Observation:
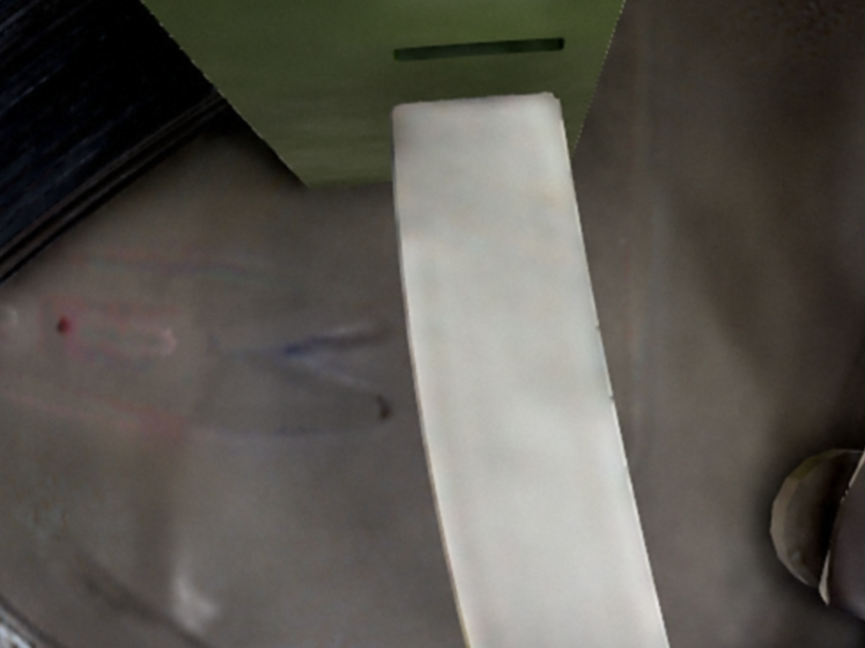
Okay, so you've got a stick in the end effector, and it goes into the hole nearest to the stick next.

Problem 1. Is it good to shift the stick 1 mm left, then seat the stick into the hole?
No. That move goes the wrong way. Swing the stick's rear end 2 deg left and 8 deg farther from the camera, pivoting on its leading end. Twist it 5 deg counterclockwise, as seen from its rear end. Shift the stick 1 mm right. Then guide it straight in.
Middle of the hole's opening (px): [478, 49]
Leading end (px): [473, 101]
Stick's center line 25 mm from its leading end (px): [504, 338]
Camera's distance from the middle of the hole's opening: 8.1 cm
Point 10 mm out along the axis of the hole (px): [483, 137]
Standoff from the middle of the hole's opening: 6 mm
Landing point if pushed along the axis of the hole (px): [471, 48]
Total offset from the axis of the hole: 1 mm
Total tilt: 8 deg
